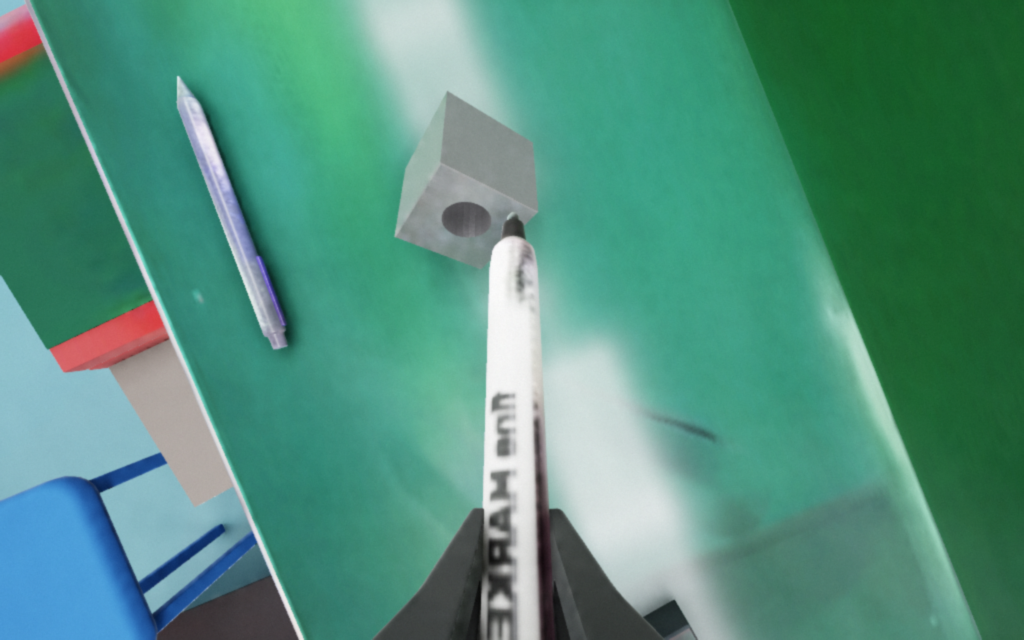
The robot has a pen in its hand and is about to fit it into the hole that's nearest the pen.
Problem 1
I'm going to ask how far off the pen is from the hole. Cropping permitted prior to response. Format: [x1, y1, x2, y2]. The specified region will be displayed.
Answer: [410, 140, 660, 390]
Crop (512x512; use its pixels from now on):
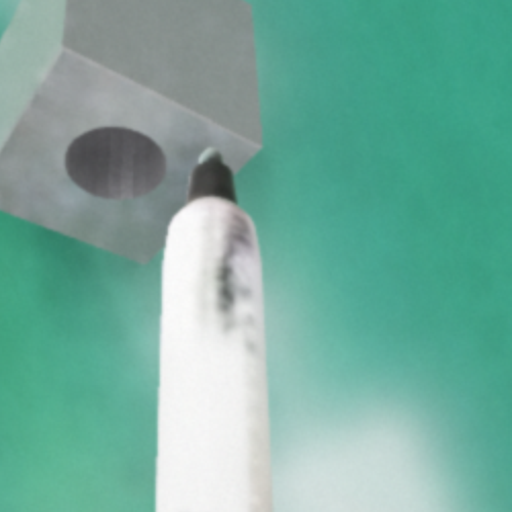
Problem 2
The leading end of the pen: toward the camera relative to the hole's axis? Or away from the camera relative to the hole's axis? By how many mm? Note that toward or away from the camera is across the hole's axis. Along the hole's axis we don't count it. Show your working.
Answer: Leading end at [211, 151], hole at [116, 165]
Gap along the axis ≈ 4.2 mm
Pushed straight in, it lands at [210, 134]
Its miss has a component of 32.5 px toward the camera
Scale that way ≈ 3.85 px/mm
Offset = 32.5 / 3.85 = 8.4 mm
Answer: Toward, 8.4 mm
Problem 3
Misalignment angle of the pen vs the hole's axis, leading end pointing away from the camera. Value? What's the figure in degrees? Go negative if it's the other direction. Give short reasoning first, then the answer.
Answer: Leading end at [211, 151]
50 mm back along its center line: [213, 388]
If it were straight, that would be at [219, 391]
The difference has a component of 2.3 px toward the camera
At about 3.16 px/mm, that's 2.3 / 3.16 = 0.7 mm
Its tail end leans asin(0.7 / 50) = 1° that way, so its leading end points away from the camera
Answer: 1
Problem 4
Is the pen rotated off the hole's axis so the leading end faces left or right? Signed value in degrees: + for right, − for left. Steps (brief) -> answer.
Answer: Leading end at [211, 151]
50 mm back along its center line: [213, 388]
If it were straight, that would be at [219, 391]
The difference has a component of 6.3 px left
At about 6.55 px/mm, that's 6.3 / 6.55 = 1.0 mm
Its tail end leans asin(1.0 / 50) = 1° that way, so its leading end points right
Answer: 1
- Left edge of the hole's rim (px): [64, 164]
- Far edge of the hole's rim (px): [118, 199]
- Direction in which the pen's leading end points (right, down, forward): [-0.01, -0.86, 0.51]
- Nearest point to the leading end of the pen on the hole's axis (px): [115, 181]
